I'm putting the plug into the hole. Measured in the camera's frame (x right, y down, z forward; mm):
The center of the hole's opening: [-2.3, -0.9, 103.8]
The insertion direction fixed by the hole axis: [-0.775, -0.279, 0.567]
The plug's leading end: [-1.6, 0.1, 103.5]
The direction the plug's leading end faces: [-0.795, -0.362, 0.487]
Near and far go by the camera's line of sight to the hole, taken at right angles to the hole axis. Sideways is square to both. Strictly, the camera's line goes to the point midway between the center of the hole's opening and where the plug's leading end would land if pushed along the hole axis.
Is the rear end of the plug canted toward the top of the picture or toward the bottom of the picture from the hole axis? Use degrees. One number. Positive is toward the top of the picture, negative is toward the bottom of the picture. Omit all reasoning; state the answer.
-4

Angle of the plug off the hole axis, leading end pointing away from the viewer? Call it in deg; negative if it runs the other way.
-5

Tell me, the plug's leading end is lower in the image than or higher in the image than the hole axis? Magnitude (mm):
Lower, 0.7 mm

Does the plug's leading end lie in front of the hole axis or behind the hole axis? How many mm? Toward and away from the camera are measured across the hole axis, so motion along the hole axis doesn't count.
Behind, 0.4 mm
